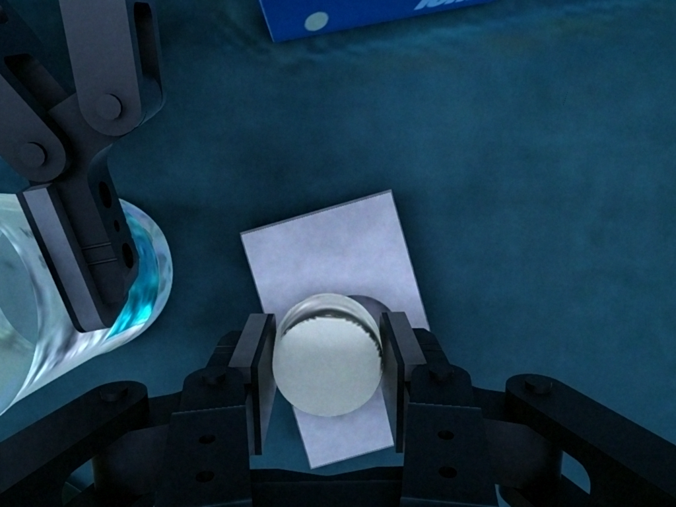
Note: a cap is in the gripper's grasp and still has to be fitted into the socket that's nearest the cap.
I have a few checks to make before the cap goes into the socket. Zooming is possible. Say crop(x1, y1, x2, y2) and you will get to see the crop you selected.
crop(220, 210, 470, 460)
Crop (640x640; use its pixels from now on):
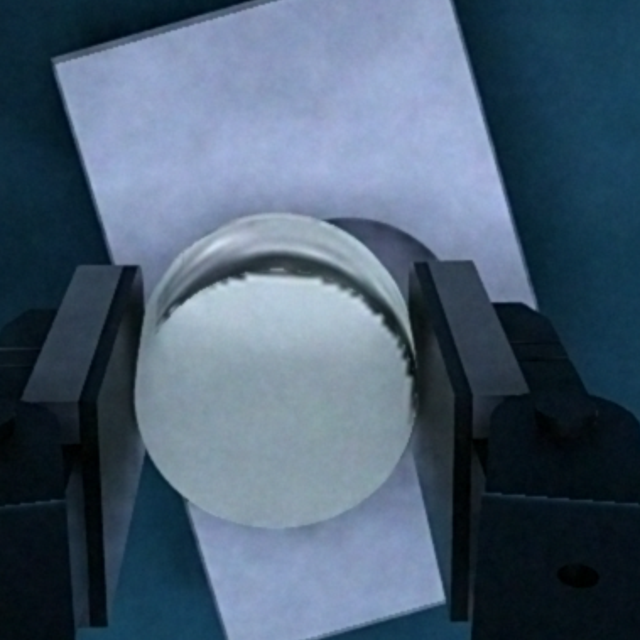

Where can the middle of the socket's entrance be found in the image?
(347, 335)

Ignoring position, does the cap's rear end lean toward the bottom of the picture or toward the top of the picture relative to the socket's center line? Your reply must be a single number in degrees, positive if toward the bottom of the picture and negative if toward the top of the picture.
9

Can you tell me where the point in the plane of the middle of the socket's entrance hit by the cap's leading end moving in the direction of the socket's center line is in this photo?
(277, 282)

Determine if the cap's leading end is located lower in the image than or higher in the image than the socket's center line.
higher

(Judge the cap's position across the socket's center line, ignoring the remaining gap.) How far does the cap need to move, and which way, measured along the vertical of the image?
7.6 mm toward the bottom

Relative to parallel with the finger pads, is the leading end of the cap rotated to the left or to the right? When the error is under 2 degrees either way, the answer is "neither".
neither

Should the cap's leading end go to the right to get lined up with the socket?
yes

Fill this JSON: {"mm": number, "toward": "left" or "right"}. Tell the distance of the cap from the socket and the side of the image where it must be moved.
{"mm": 9.6, "toward": "right"}

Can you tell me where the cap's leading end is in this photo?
(276, 333)

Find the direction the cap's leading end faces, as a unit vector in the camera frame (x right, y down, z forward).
[-0.02, -0.23, 0.97]

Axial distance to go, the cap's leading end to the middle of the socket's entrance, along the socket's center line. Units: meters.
Hard to tell from nearly end-on: roughly 0.0170 to 0.0380 m. A look from the side would settle it.

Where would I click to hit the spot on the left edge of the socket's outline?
(227, 335)

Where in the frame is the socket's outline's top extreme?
(347, 217)

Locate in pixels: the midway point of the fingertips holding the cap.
(276, 367)

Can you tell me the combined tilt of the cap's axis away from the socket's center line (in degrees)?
9
